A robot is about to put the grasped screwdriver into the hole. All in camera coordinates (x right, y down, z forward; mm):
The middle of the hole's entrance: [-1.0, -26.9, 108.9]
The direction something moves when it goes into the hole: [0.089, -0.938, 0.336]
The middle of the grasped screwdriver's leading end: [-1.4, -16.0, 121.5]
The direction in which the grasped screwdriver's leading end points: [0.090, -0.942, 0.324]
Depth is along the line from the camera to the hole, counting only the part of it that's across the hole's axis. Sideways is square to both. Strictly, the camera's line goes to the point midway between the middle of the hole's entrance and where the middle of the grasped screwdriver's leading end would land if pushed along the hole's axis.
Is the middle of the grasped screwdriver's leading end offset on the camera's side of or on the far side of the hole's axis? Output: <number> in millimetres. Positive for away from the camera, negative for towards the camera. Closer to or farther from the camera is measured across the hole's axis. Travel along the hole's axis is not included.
15

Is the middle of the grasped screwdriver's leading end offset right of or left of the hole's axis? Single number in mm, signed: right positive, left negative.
1

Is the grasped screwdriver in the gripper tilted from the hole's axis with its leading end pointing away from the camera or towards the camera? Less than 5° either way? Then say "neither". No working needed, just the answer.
neither
